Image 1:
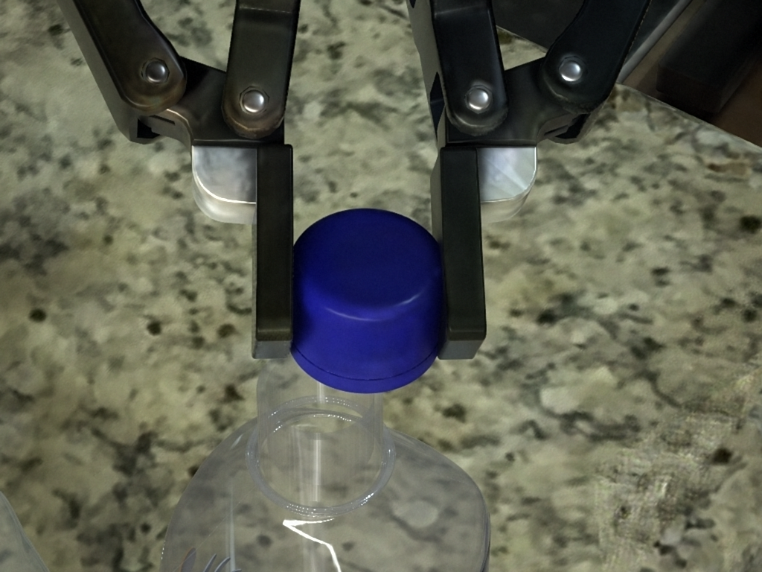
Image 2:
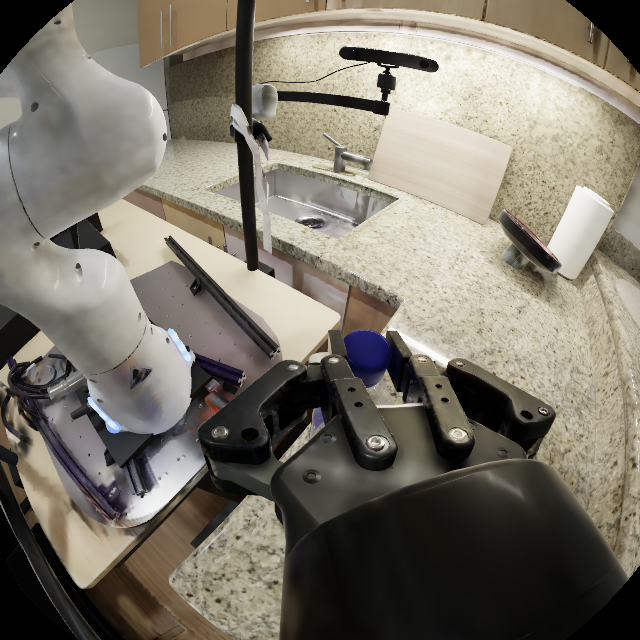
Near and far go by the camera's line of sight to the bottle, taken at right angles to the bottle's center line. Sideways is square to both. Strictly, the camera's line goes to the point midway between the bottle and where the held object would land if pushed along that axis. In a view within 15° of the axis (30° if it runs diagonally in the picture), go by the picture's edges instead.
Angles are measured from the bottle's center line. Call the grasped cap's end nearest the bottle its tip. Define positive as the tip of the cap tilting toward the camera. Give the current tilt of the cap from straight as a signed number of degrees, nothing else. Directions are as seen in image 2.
-2

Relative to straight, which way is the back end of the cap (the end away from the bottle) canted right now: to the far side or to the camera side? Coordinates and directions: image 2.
Camera side

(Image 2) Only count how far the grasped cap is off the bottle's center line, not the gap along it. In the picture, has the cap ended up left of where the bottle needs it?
Yes

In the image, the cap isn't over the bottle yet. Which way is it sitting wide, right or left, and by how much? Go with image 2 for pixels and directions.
Left, 7.9 mm

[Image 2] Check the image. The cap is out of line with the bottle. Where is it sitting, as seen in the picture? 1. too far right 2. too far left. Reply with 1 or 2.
2
